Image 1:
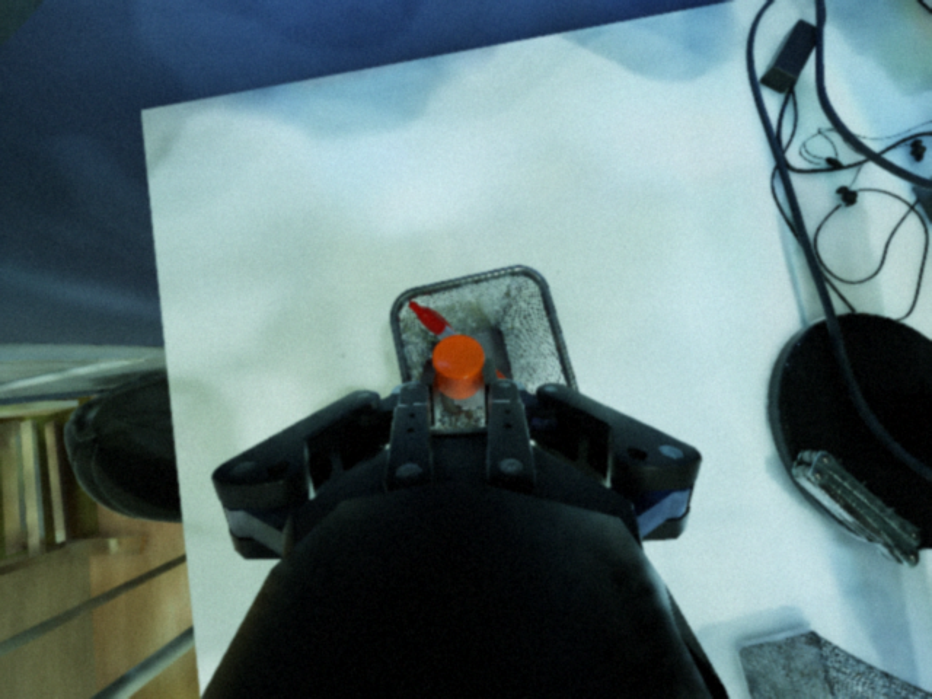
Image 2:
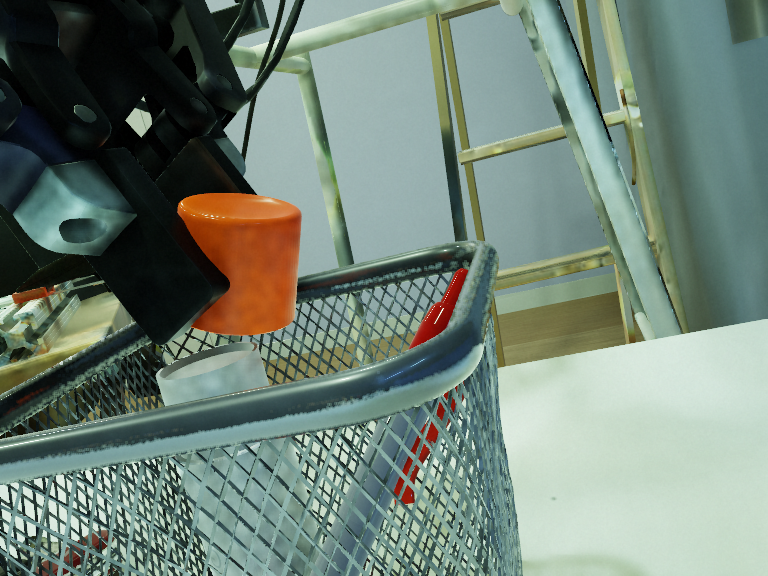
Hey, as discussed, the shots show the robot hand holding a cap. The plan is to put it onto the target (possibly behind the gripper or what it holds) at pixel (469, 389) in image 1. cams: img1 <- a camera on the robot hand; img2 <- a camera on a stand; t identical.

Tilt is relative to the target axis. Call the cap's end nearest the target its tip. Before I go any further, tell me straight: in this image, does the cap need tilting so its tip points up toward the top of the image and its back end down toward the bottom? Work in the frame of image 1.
Yes
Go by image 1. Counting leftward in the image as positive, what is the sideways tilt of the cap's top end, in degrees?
2°
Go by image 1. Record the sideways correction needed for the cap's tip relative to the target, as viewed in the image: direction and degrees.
Left, 2°
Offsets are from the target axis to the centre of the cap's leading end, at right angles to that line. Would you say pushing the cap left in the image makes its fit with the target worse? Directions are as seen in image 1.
Yes
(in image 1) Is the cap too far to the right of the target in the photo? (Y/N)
N
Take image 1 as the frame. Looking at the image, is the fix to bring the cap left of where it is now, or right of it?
The fix is to bring it right.
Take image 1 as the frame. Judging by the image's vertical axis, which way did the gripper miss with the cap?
Up
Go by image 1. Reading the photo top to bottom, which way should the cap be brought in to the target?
Toward the bottom
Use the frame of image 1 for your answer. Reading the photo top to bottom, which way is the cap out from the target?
Toward the top
